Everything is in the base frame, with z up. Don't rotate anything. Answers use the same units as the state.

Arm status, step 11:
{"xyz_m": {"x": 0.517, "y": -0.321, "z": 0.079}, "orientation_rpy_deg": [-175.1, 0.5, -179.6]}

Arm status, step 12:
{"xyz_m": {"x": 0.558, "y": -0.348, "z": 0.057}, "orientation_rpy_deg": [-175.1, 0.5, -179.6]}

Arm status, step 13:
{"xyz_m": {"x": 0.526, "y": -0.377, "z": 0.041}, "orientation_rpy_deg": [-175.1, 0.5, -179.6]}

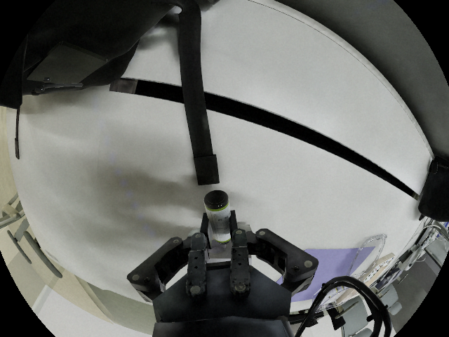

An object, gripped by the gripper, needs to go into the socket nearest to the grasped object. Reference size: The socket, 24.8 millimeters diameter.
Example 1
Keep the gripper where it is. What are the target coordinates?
{"x": 0.526, "y": -0.377, "z": 0.041}
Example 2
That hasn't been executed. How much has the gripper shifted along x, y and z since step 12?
{"x": -0.032, "y": -0.029, "z": -0.016}
